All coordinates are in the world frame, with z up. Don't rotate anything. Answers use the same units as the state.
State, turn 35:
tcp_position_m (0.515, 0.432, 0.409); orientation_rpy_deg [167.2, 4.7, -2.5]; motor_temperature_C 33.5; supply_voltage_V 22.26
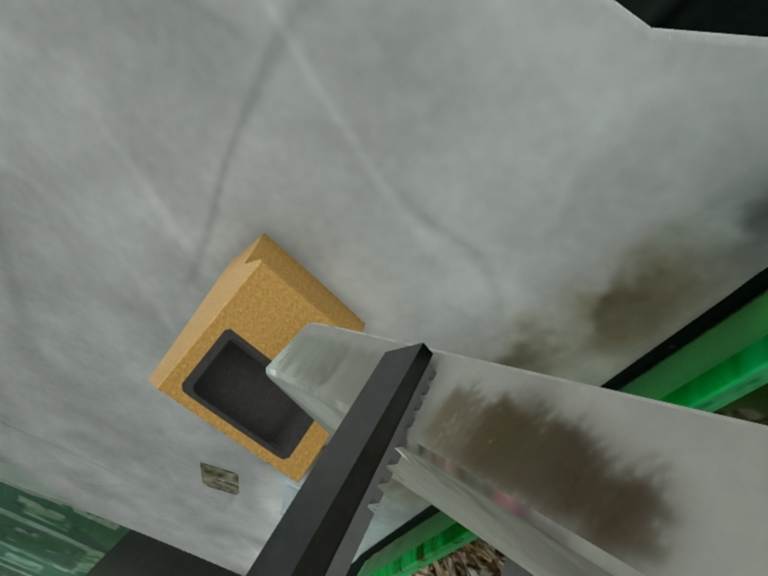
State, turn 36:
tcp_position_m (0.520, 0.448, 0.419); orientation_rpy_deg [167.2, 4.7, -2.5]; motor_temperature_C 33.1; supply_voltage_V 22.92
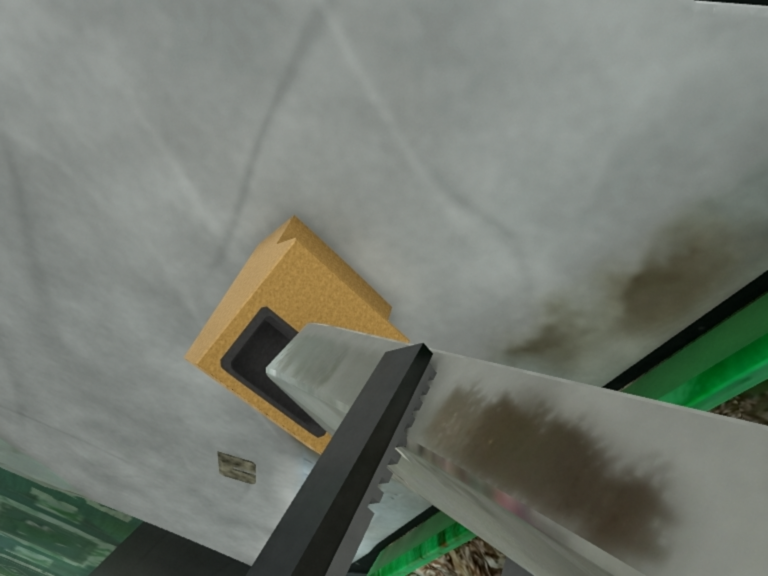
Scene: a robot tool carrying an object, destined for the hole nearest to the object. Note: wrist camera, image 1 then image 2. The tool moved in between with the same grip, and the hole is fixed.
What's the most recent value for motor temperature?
33.1 C
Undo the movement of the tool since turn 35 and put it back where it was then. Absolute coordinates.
(0.515, 0.432, 0.409)
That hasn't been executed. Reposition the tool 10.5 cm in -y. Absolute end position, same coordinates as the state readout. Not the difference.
(0.520, 0.343, 0.419)
